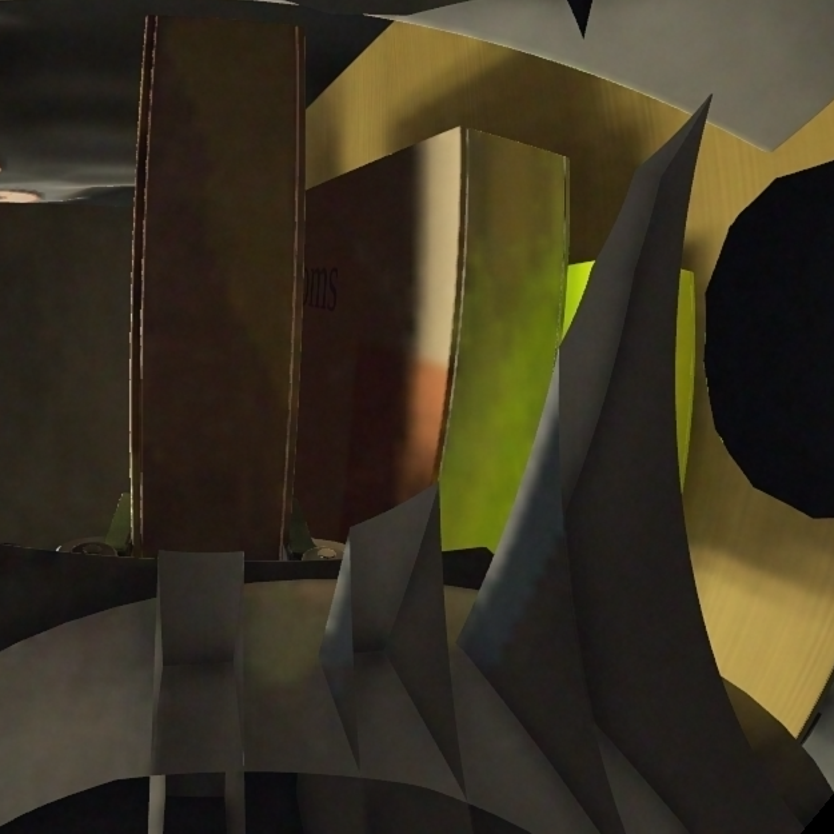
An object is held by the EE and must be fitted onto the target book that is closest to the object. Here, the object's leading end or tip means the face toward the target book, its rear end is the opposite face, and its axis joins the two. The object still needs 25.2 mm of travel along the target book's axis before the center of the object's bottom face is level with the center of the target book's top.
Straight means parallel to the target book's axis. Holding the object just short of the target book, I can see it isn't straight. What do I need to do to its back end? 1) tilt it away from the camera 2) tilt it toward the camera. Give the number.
2
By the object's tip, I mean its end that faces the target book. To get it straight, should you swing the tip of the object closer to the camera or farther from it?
farther
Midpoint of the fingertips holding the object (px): (207, 526)
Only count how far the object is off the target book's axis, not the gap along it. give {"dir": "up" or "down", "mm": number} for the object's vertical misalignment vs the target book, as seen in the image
{"dir": "up", "mm": 12}
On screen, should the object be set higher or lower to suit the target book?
lower
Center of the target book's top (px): (309, 480)
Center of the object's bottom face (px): (242, 452)
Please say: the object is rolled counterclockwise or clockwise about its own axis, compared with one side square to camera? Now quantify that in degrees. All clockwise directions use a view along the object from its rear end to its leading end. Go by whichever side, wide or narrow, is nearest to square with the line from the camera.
Clockwise, 18 degrees
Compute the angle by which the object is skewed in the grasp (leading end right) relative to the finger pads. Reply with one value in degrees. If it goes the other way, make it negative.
86
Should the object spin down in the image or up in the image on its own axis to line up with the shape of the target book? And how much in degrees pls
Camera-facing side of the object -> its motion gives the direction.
Down, 1 degree
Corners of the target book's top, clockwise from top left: (274, 202), (460, 122), (334, 827), (242, 605)
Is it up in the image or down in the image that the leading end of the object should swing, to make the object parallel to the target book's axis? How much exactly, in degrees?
0 degrees
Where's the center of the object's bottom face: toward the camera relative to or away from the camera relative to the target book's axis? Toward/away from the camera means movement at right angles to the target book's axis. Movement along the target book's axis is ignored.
Away
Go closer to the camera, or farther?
Closer.
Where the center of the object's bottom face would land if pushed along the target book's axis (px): (300, 451)
